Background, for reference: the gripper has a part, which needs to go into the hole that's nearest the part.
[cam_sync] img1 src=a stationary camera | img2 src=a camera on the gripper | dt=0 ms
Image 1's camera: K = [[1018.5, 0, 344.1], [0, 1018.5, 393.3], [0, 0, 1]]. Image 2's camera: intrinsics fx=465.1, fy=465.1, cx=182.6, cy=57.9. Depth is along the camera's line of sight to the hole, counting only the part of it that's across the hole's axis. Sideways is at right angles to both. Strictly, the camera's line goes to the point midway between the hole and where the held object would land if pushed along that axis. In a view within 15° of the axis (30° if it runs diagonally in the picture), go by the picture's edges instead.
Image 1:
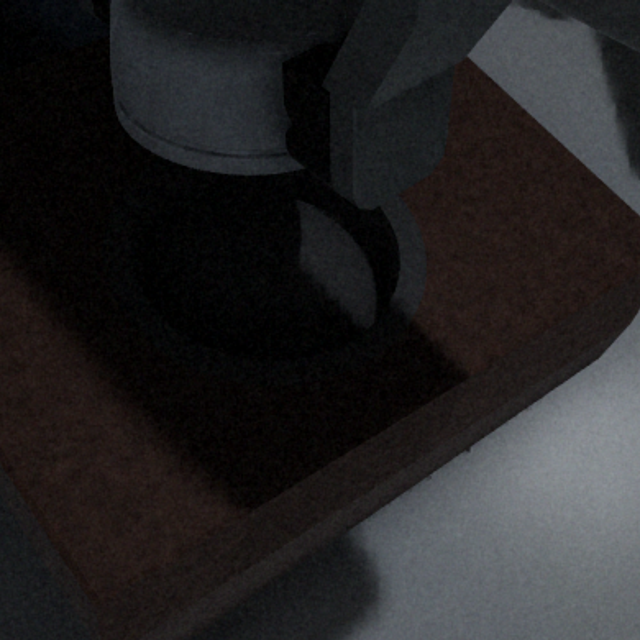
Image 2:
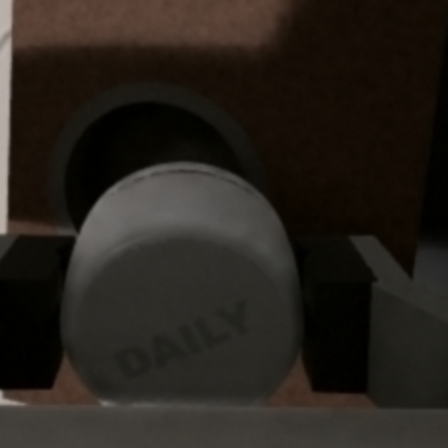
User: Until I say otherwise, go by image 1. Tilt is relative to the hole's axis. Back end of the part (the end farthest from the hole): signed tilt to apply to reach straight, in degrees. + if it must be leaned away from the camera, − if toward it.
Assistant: -11°
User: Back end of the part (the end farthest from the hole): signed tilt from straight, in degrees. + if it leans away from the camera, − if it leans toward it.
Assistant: 11°
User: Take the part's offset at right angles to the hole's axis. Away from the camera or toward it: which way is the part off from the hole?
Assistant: away
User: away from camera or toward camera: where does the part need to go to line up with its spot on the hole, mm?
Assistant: toward camera, 10.7 mm
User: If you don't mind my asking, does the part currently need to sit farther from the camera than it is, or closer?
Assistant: closer
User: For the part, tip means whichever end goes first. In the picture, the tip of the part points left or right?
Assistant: right
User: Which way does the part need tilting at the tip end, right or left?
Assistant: Left
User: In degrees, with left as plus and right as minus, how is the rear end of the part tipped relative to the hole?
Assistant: +3°
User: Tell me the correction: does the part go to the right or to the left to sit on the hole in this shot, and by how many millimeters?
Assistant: To the right, 5.6 millimeters
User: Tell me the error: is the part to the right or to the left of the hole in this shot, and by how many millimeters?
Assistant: To the left, 5.6 millimeters
